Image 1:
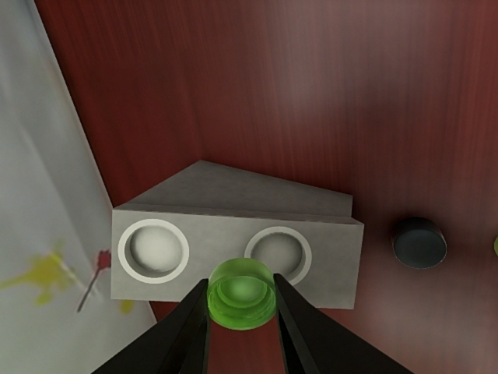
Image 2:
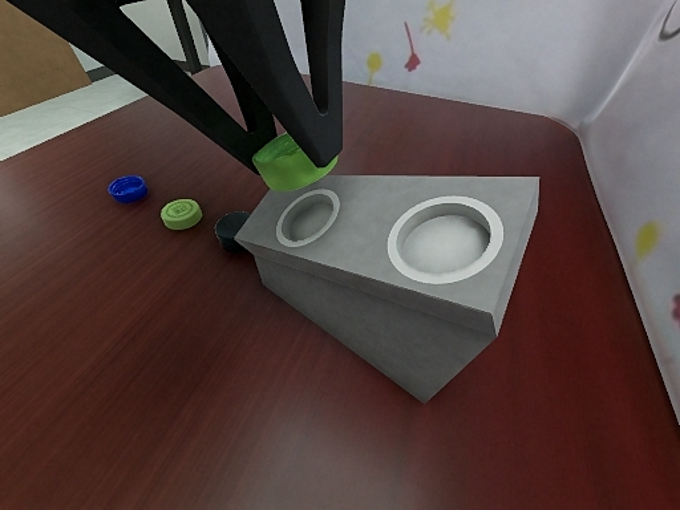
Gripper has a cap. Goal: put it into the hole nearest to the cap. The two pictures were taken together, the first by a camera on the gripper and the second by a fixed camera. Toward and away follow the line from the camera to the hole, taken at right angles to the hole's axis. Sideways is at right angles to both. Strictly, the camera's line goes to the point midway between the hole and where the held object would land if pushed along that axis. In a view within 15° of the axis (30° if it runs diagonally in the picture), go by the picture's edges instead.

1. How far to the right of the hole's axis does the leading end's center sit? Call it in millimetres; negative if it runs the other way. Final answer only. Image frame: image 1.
-21.0
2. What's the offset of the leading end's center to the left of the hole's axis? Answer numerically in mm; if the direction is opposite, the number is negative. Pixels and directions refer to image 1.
21.0
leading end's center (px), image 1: (242, 282)
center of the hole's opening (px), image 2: (306, 216)
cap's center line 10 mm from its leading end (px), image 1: (242, 298)
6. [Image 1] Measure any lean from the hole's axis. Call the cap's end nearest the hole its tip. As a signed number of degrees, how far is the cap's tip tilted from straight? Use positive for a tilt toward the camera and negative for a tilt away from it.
+12.2°
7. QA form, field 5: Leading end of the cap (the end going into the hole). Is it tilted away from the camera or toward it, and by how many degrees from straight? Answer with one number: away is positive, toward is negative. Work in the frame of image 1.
-12.2°
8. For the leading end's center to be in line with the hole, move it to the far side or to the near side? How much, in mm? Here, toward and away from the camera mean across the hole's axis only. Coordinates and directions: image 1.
far side, 5.1 mm
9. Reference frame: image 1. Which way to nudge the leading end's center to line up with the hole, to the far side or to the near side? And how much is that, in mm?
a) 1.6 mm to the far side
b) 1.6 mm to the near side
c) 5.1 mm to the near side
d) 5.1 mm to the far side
d
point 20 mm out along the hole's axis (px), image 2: (282, 189)
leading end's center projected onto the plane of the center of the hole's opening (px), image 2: (338, 218)
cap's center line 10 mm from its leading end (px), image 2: (292, 148)
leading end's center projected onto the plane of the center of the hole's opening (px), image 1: (240, 258)
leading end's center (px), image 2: (303, 172)
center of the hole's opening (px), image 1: (278, 258)
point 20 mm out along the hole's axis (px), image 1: (284, 273)
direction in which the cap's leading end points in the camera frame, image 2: [0.36, 0.70, 0.61]
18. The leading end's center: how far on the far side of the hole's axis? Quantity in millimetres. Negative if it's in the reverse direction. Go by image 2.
-18.2
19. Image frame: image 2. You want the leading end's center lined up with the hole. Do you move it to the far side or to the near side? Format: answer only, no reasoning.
far side
